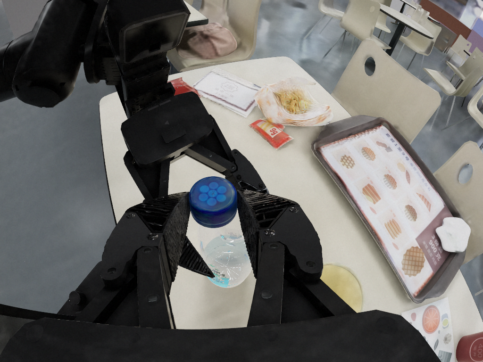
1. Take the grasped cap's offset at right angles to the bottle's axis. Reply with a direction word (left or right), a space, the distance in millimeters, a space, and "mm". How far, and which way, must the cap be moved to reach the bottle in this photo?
right 15 mm

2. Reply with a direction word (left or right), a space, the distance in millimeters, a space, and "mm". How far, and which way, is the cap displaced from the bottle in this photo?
left 15 mm

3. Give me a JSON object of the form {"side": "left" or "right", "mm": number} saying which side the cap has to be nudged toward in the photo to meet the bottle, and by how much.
{"side": "right", "mm": 15}

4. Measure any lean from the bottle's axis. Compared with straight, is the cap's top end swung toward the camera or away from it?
The top end is swung away from the camera.

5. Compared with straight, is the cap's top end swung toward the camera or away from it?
The top end is swung away from the camera.

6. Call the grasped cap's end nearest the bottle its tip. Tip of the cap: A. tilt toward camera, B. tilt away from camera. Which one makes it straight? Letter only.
B
